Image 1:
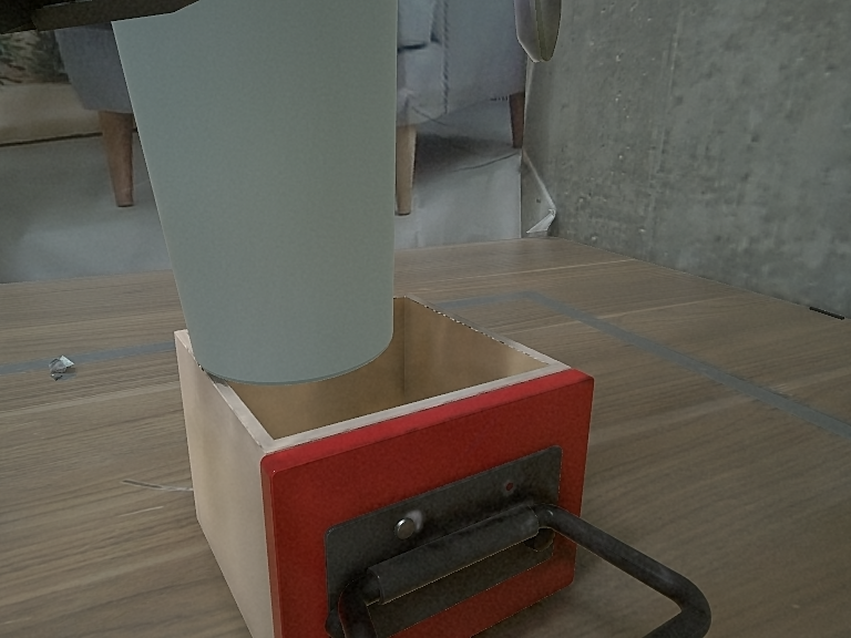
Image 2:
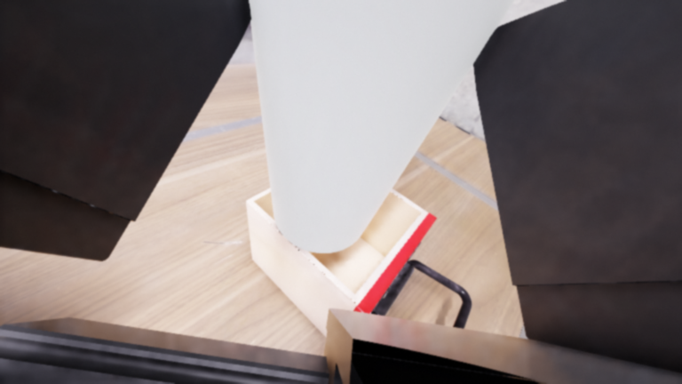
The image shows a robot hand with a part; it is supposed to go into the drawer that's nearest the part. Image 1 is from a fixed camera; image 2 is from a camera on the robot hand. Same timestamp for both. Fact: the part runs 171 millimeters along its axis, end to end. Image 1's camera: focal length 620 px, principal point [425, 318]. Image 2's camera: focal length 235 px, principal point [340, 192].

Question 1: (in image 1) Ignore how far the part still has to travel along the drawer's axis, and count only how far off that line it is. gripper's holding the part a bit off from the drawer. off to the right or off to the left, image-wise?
to the left
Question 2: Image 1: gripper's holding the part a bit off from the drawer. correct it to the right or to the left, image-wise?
to the right
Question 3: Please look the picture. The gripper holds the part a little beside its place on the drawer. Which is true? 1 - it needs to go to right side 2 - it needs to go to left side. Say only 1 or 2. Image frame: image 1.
1
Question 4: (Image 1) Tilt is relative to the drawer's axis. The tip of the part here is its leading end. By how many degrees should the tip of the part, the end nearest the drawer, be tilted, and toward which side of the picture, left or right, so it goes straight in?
2.7° to the left
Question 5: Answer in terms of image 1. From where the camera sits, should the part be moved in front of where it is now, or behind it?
behind
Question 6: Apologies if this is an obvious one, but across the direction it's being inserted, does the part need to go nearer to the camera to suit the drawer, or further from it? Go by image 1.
further
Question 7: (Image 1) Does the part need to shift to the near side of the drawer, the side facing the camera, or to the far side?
far
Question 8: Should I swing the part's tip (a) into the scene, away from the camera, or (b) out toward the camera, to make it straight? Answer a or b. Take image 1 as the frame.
b
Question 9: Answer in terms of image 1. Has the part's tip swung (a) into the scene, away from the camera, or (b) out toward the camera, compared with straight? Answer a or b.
a
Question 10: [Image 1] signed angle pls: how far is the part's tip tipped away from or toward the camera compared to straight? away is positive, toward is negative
+4.4°
